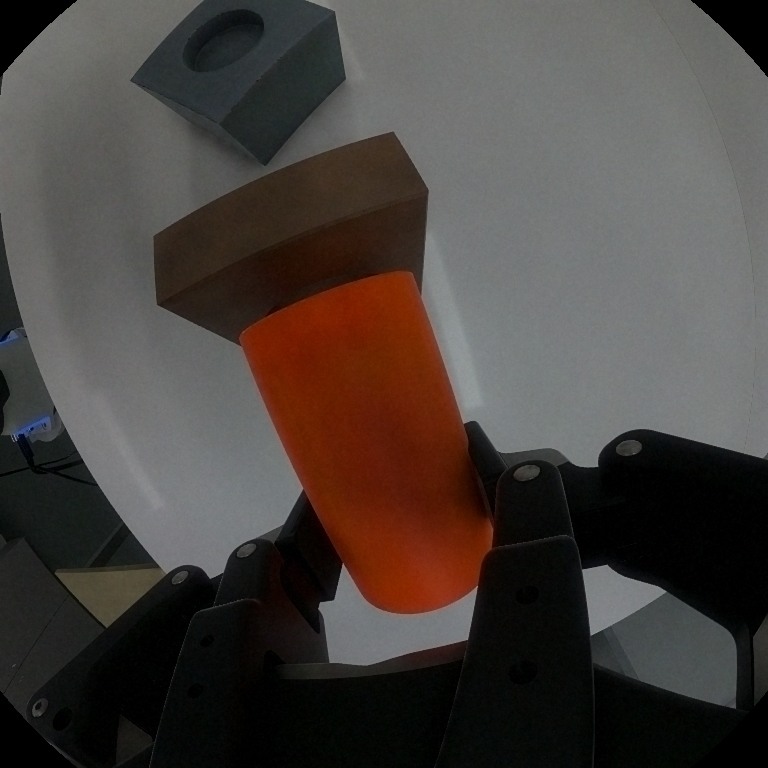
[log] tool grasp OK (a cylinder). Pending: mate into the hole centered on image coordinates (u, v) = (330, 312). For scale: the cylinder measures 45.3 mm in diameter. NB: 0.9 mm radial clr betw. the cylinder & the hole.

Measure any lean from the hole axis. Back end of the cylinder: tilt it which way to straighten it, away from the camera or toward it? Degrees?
Toward the camera, 18°
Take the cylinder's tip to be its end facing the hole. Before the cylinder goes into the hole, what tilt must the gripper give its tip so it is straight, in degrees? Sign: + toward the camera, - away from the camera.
-18°
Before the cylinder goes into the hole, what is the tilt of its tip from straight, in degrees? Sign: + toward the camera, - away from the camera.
+18°
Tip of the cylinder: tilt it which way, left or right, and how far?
2° to the right
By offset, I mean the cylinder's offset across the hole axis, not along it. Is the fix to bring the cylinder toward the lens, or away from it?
Away from the lens, 28.0 mm.
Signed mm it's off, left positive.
0.8 mm
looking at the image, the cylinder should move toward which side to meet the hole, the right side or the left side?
the right side
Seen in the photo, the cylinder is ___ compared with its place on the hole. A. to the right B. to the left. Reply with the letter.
B
